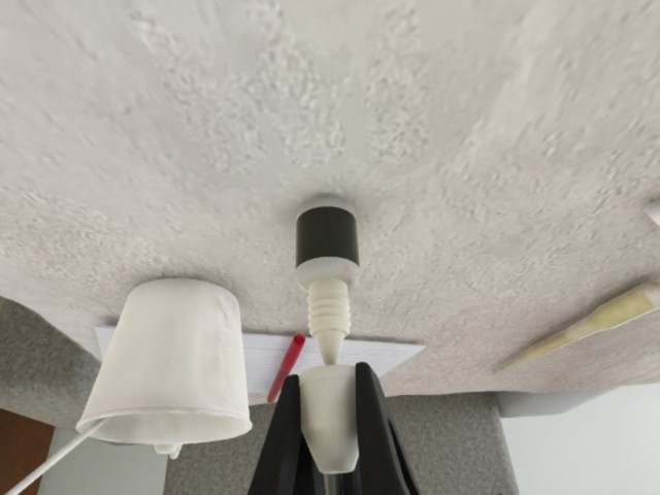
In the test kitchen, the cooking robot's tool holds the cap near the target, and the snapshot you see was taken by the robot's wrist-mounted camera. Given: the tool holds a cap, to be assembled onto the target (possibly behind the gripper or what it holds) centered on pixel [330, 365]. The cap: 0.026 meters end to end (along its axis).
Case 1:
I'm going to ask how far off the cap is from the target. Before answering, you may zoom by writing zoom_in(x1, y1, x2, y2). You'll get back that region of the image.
zoom_in(250, 325, 420, 495)
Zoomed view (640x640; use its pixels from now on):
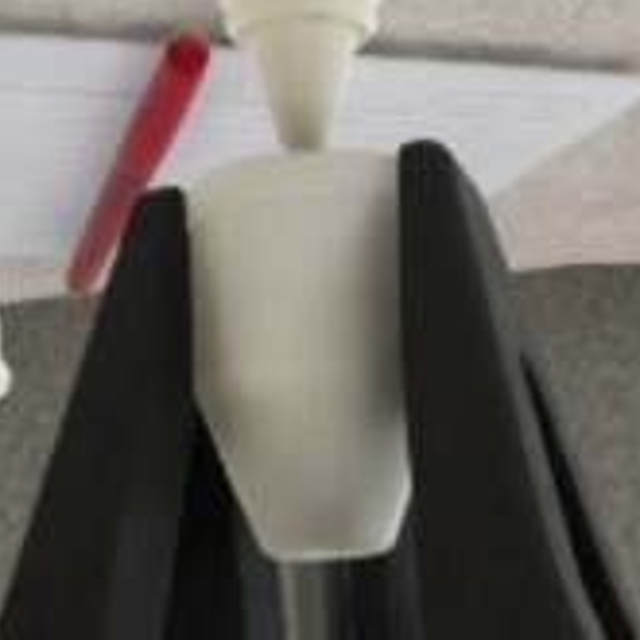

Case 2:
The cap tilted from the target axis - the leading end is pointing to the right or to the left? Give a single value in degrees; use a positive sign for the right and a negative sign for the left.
0.5

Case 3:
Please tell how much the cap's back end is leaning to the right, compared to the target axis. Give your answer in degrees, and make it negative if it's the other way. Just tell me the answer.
-0.5

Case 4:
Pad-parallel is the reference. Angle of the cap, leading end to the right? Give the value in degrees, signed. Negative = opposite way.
2.2
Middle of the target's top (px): [305, 151]
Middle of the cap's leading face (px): [309, 186]
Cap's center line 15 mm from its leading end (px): [320, 391]
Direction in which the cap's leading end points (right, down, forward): [-0.05, -0.85, 0.53]
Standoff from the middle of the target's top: 3.2 mm
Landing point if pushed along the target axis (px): [306, 145]
